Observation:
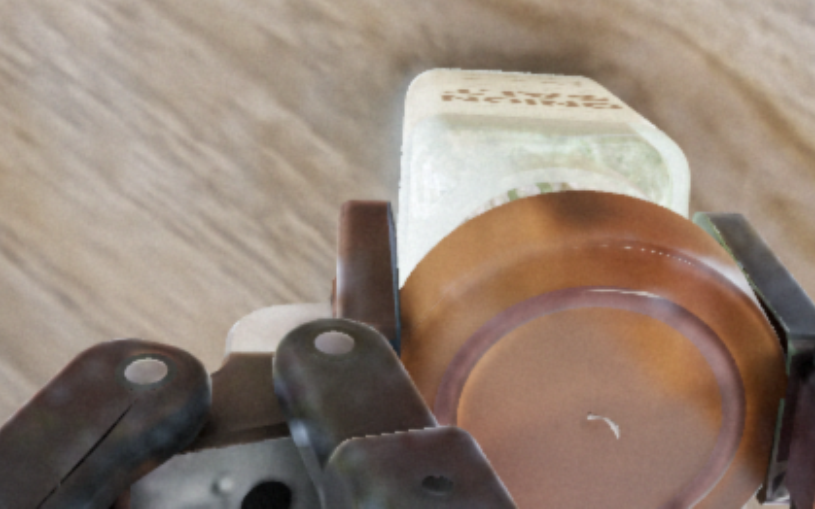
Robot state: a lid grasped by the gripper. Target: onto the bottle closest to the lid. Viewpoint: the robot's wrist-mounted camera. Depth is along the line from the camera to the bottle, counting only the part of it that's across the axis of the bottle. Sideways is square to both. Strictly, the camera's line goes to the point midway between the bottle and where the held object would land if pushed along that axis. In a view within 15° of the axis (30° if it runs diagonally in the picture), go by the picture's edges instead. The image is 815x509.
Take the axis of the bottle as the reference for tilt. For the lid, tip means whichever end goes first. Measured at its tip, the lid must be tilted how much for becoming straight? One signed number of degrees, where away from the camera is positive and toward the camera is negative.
+14.8°
